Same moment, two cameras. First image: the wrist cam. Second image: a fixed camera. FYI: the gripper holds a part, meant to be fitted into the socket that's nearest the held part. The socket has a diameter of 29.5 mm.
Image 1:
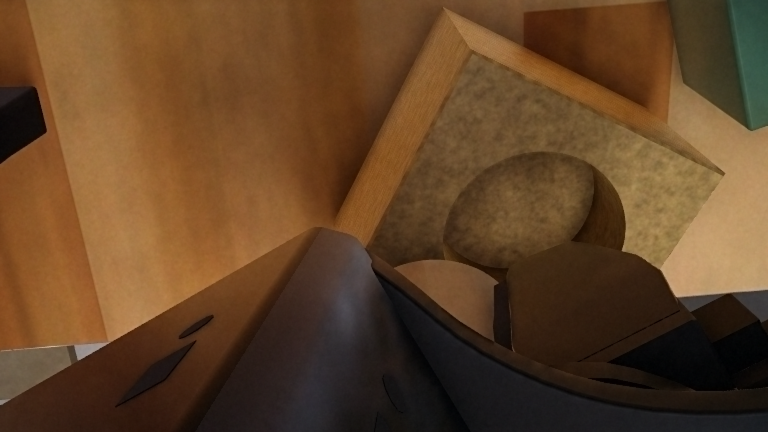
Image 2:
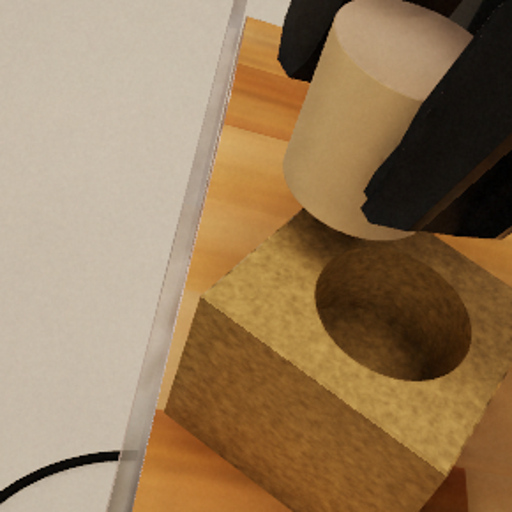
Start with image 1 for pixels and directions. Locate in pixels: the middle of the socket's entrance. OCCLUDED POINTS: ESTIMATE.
[534, 238]
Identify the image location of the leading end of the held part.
[430, 341]
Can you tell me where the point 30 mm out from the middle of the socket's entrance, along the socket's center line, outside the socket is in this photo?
[586, 340]
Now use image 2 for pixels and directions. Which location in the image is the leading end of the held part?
[358, 183]
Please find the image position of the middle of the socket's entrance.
[394, 310]
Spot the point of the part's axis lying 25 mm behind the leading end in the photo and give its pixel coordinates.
[409, 72]
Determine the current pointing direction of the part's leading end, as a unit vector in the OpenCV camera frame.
[-0.34, 0.68, 0.65]
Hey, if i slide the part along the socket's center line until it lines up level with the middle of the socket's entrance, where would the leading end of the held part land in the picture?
[340, 223]
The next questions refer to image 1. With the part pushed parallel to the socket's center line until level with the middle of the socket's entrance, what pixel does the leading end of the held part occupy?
[424, 306]
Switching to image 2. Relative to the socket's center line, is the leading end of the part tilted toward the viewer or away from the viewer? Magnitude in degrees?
toward, 1 degree
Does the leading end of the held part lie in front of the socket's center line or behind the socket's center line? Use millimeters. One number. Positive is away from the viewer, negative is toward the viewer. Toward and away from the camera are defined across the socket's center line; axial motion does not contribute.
13.9
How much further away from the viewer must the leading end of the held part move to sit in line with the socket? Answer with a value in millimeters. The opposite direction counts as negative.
-13.9
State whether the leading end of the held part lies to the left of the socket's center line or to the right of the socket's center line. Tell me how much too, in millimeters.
left, 16.1 mm
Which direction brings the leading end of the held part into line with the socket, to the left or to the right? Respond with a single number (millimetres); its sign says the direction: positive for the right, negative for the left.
16.1
